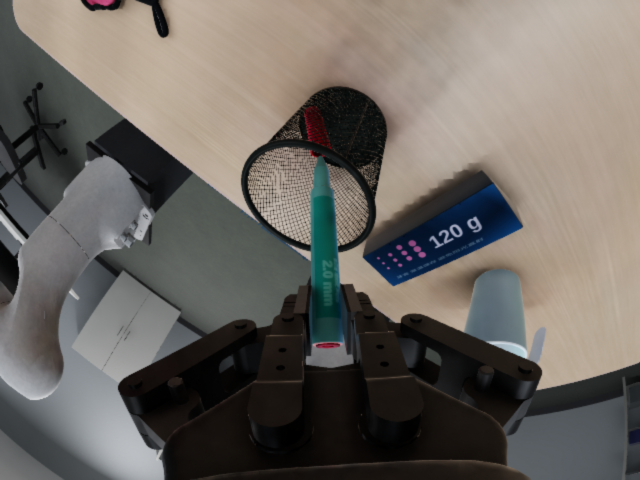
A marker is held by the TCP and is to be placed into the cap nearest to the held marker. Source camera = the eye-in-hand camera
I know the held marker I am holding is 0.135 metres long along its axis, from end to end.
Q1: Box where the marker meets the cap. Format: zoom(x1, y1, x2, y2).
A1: zoom(270, 120, 370, 220)
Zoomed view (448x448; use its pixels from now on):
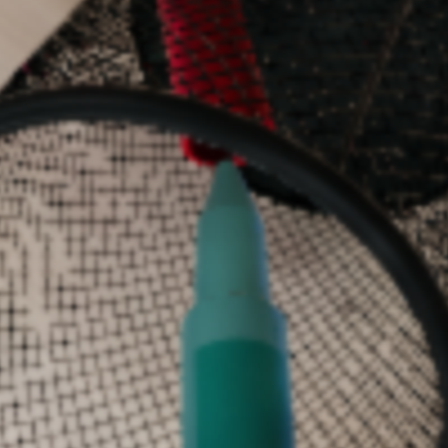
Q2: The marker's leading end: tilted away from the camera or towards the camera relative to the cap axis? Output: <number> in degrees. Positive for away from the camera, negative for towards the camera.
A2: 13
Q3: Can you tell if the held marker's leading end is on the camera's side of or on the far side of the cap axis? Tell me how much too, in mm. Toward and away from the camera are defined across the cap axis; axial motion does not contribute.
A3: 4.3 mm to the camera's side
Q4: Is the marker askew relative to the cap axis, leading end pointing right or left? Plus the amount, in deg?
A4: 7° right
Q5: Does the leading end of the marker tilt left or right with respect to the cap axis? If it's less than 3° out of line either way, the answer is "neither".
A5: right
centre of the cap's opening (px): (229, 140)
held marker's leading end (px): (227, 165)
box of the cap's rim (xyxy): [189, 116, 268, 164]
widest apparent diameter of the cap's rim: 80 px
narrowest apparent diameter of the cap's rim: 46 px
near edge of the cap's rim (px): (223, 117)
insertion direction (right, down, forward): [-0.17, -0.93, 0.31]
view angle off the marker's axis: 43°
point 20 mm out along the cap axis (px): (250, 237)
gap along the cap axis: 7.8 mm
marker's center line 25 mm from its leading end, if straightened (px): (255, 293)
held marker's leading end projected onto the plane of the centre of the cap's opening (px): (219, 128)
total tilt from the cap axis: 14°
